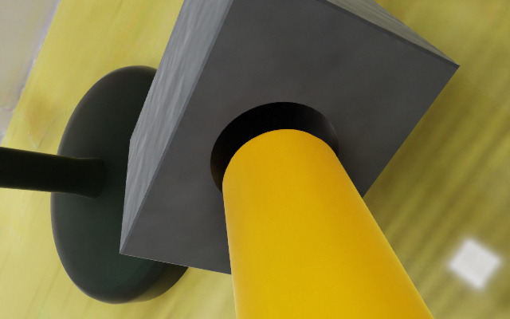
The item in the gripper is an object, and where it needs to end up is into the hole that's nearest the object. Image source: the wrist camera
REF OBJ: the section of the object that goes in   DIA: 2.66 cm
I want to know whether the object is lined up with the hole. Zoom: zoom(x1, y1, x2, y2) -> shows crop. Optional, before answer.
zoom(140, 29, 430, 319)
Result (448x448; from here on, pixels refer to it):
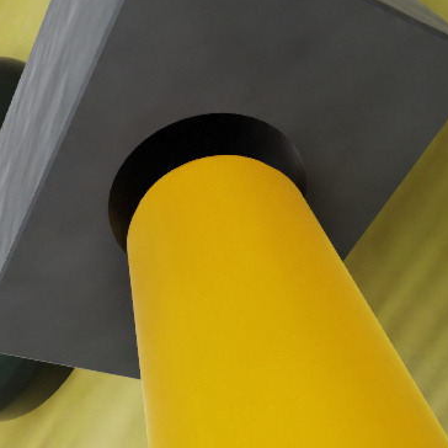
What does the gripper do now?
Move the object 2.5 mm to the near side. Then slide it straight in.
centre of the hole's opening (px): [209, 203]
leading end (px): [214, 224]
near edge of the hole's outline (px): [179, 120]
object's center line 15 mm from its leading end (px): [239, 298]
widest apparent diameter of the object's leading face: 172 px
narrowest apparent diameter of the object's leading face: 135 px
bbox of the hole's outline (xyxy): [108, 113, 306, 279]
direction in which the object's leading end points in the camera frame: [-0.15, -0.56, 0.81]
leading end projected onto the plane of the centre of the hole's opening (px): [211, 217]
